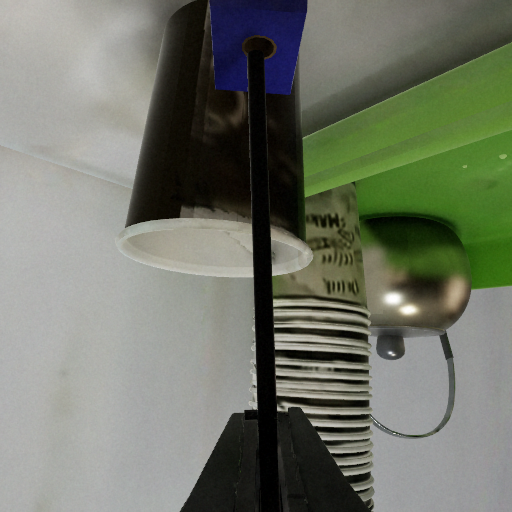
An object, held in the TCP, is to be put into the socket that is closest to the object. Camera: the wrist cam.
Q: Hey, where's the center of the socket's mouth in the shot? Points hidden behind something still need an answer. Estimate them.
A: (259, 48)
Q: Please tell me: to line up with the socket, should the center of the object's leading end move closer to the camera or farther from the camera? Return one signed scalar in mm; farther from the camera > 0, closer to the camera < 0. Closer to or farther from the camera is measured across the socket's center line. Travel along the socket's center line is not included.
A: 5.9
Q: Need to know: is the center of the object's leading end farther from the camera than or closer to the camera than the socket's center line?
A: Closer
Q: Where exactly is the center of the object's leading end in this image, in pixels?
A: (255, 55)
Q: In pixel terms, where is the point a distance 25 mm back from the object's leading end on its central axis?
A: (258, 153)
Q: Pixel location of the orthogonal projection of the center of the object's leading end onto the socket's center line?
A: (257, 71)
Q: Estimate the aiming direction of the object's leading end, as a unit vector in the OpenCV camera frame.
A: [-0.03, -0.99, 0.15]
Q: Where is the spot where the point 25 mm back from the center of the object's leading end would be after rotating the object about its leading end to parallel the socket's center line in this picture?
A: (249, 148)
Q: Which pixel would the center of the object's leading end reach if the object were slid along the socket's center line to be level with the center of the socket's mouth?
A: (256, 31)
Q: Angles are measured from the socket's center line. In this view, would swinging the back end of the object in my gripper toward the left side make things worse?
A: No
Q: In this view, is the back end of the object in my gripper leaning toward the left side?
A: No
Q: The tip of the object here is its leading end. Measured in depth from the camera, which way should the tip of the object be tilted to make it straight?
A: Away from the camera
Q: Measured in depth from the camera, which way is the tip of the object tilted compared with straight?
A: Toward the camera
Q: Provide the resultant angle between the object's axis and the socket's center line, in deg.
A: 7
